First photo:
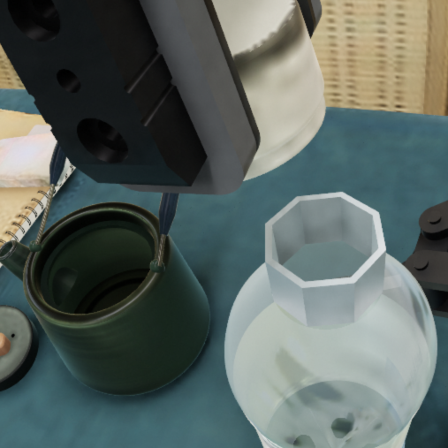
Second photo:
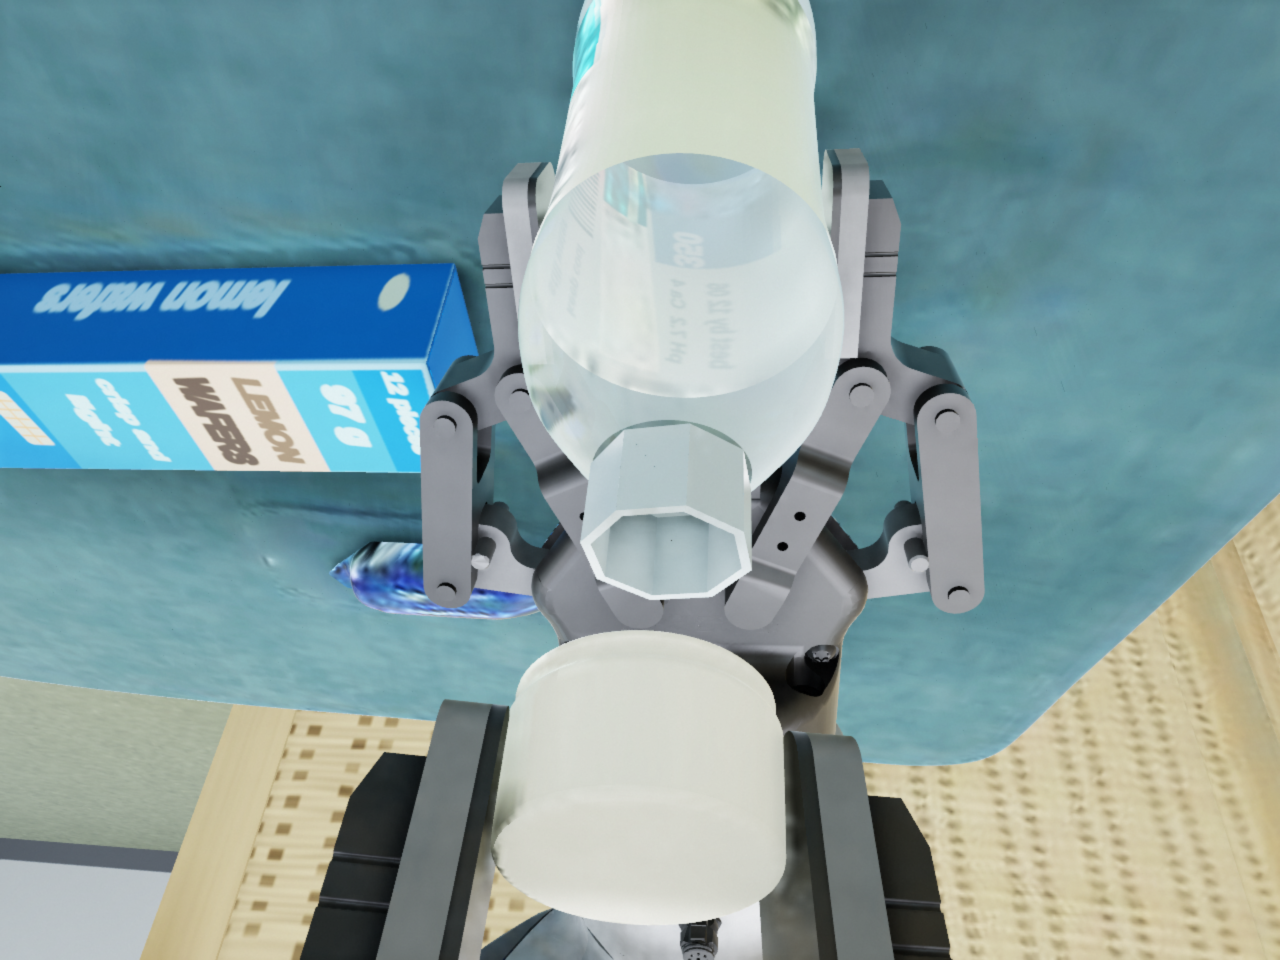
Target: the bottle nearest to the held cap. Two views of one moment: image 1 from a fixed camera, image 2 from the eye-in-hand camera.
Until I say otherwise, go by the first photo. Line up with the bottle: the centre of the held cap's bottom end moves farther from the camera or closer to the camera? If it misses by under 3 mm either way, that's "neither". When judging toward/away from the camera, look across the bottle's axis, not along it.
neither

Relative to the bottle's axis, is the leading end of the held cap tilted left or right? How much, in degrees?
right, 7.8 degrees

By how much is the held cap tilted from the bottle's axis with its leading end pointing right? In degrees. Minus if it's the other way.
7.8

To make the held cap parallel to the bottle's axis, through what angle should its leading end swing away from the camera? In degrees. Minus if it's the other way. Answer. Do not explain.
3.1

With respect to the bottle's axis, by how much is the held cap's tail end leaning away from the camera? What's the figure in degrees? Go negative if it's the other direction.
3.1
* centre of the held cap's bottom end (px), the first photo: x=237, y=124
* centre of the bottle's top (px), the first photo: x=323, y=236
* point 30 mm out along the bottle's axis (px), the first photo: x=313, y=118
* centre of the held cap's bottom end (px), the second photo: x=645, y=708
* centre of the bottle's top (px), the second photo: x=666, y=556
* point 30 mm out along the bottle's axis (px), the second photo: x=656, y=754
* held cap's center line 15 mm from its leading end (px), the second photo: x=638, y=833
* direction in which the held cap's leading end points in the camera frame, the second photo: [0.05, -0.68, 0.73]
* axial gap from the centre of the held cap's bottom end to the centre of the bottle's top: 29.5 mm
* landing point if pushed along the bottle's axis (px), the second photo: x=658, y=505
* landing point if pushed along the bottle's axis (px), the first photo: x=262, y=237
